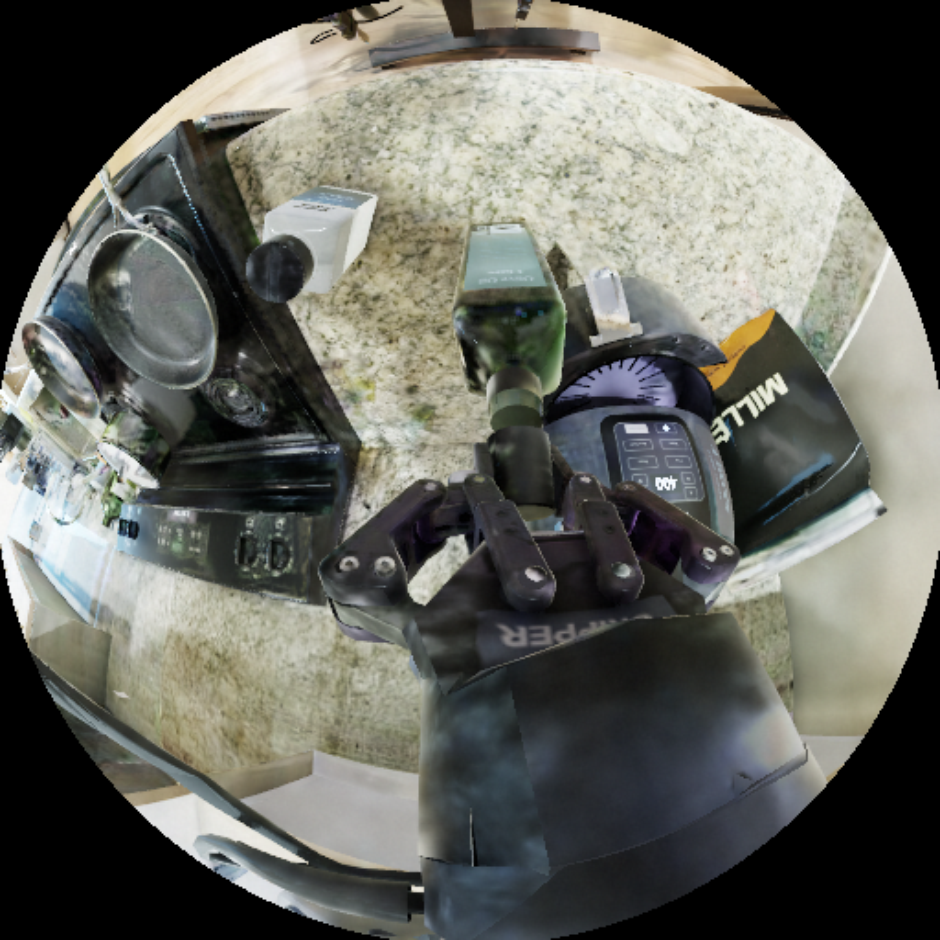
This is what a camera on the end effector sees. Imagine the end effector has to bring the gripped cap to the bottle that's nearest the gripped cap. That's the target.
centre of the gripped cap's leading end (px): x=518, y=441
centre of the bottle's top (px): x=516, y=423
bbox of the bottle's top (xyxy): [490, 404, 542, 439]
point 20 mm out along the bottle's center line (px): x=518, y=453
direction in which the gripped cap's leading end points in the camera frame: [0.00, -0.92, 0.38]
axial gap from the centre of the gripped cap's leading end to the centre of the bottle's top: 13.3 mm
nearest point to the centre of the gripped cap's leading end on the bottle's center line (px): x=517, y=443
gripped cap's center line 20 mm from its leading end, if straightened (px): x=519, y=475

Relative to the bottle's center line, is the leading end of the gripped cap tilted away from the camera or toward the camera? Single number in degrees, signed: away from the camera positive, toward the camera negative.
-11

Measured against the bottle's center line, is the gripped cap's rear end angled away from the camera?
yes
